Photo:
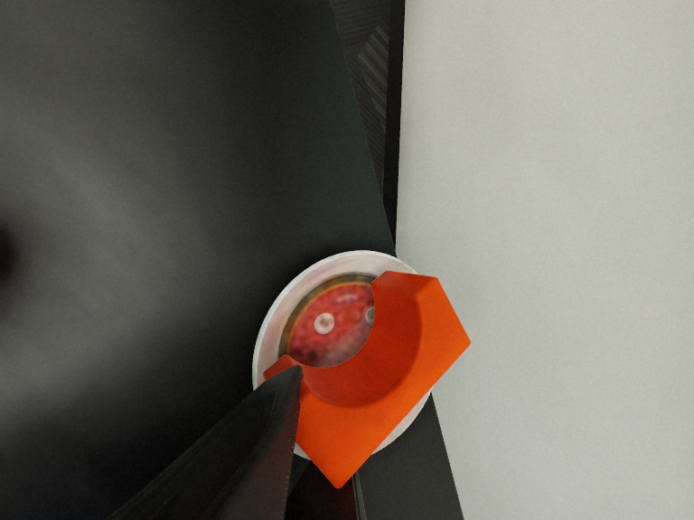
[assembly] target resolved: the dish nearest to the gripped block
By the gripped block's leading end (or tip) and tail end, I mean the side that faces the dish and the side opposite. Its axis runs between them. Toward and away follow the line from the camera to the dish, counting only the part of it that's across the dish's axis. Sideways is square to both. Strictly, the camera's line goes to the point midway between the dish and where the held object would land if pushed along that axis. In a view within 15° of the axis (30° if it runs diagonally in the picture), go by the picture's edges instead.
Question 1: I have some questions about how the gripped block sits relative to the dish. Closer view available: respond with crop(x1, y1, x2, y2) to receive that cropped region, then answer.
crop(200, 90, 630, 520)
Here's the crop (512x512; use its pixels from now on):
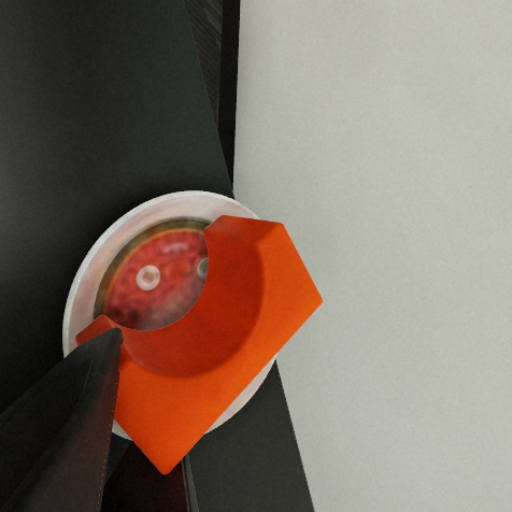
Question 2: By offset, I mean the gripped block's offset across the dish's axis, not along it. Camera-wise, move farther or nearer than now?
Farther
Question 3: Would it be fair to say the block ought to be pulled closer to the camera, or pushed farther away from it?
pushed
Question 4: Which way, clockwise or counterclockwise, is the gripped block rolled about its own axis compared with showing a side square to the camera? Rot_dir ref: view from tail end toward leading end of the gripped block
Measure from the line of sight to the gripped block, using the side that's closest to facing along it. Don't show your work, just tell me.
Clockwise
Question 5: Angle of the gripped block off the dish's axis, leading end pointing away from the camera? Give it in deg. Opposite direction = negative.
0
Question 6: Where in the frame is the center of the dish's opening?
x=194, y=317
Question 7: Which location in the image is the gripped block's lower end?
x=177, y=302
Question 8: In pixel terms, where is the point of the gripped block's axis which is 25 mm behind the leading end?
x=219, y=333
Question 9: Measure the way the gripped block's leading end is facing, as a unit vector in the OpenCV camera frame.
[-0.42, -0.04, 0.91]
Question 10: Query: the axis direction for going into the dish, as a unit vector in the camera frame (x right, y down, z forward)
[-0.43, -0.03, 0.90]
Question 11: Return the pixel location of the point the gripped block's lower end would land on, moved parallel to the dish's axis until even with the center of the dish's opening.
x=174, y=300
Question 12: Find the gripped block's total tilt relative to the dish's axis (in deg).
1°
